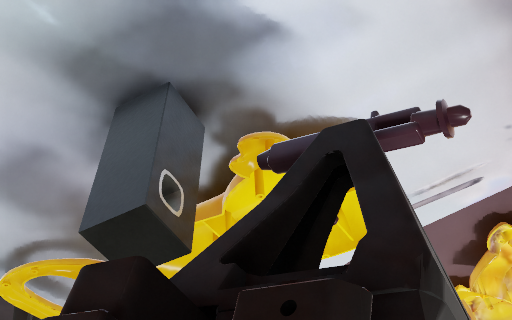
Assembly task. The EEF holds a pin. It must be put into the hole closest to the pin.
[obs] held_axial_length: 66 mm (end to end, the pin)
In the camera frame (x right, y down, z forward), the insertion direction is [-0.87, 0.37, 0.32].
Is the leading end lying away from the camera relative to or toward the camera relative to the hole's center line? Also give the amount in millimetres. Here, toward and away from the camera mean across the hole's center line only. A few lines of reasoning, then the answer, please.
Leading end at (261, 162), hole at (171, 192)
Gap along the axis ≈ 35.5 mm
Pushed straight in, it lands at (169, 200)
Its miss has a component of 5.0 px toward the camera
Scale that way ≈ 1.36 px/mm
Offset = 5.0 / 1.36 = 3.7 mm
Answer: Toward, 3.7 mm
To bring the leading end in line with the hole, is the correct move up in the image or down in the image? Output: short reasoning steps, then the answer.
Leading end at (261, 162), hole at (171, 192)
Gap along the axis ≈ 35.5 mm
Pushed straight in, it lands at (169, 200)
Its miss has a component of 6.8 px down in the image
Scale that way ≈ 2.92 px/mm
Offset = 6.8 / 2.92 = 2.3 mm
Answer: Up
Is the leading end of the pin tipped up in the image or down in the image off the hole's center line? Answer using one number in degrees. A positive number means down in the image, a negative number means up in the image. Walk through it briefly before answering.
Leading end at (261, 162)
50 mm back along its center line: (412, 126)
If it were straight, that would be at (409, 100)
The difference has a component of 24.7 px down in the image
At about 3.47 px/mm, that's 24.7 / 3.47 = 7.1 mm
Its rear end leans asin(7.1 / 50) = 8° that way, so its leading end points up in the image
Answer: -8
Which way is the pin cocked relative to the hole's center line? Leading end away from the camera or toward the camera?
Away
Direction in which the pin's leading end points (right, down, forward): [-0.85, 0.20, 0.49]
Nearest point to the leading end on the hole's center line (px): (261, 154)
